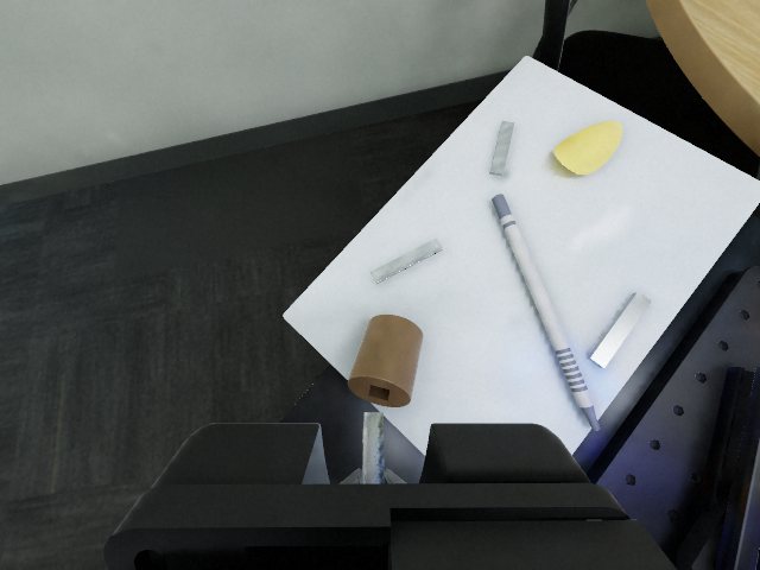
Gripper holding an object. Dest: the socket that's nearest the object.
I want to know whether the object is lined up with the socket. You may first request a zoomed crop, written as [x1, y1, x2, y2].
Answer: [300, 330, 480, 510]
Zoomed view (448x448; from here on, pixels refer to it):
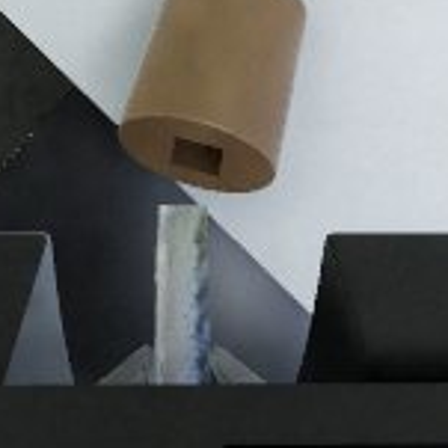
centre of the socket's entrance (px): [195, 156]
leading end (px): [181, 217]
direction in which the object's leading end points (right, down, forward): [-0.01, -0.70, 0.71]
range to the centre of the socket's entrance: 18.6 cm
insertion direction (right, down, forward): [0.25, -0.72, 0.64]
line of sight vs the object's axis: 68 degrees
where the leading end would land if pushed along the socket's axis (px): [198, 153]
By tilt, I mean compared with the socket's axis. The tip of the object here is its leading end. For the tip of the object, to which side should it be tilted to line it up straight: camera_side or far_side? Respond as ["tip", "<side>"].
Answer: ["tip", "camera_side"]
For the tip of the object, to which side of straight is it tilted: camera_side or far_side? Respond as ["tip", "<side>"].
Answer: ["tip", "far_side"]
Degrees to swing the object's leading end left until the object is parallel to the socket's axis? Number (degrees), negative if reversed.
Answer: -15
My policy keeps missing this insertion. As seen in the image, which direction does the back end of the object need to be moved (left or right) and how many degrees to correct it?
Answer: Left, 15 degrees
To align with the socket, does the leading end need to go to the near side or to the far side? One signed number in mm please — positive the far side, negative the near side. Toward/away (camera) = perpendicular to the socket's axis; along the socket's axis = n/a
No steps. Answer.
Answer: 3
